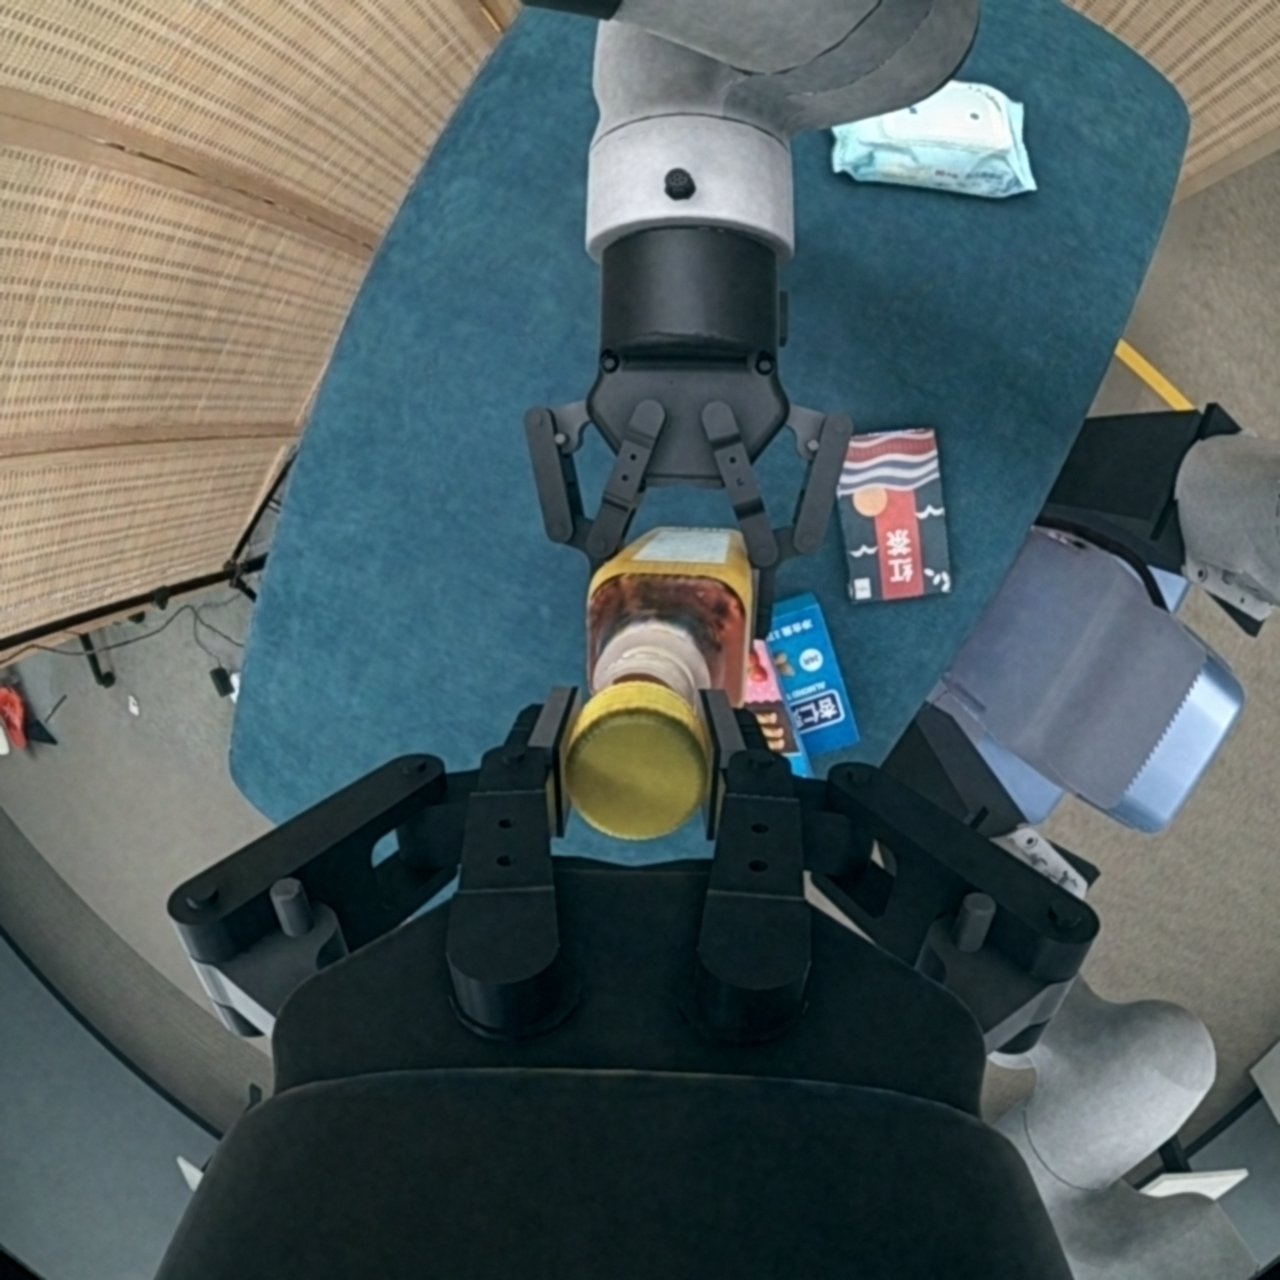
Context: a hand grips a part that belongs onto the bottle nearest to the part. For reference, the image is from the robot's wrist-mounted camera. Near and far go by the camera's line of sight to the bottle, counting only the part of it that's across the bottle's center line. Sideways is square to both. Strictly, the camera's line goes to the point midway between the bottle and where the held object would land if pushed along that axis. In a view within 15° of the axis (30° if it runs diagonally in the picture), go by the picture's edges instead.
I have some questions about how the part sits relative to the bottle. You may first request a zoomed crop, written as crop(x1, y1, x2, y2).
crop(520, 600, 770, 850)
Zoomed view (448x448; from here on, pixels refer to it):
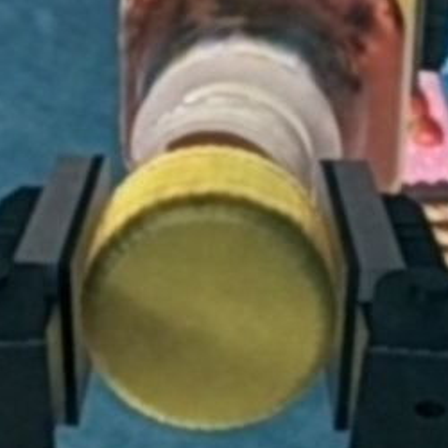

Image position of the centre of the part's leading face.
x=210, y=253

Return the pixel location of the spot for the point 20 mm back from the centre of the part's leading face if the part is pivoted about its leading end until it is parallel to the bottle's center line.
x=183, y=324

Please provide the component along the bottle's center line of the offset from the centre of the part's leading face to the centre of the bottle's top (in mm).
12.8 mm

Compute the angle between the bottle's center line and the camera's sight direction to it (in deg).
24 degrees

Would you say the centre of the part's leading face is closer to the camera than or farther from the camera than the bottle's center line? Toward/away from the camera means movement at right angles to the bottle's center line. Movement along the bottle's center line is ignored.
Farther

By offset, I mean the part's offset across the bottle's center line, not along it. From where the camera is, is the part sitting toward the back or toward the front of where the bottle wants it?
back

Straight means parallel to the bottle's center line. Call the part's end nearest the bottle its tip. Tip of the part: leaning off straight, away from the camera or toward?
Away

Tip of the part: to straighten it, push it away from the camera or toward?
Toward

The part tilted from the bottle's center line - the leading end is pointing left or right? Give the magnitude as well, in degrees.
Left, 7 degrees

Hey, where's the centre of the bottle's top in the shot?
x=215, y=201

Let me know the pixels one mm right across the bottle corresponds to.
7.0

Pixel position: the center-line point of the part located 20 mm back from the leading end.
x=208, y=319

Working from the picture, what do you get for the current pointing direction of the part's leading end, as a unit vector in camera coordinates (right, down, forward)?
[0.01, -0.23, 0.97]

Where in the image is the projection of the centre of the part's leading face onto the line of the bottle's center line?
x=199, y=237

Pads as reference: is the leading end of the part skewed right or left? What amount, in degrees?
0 degrees
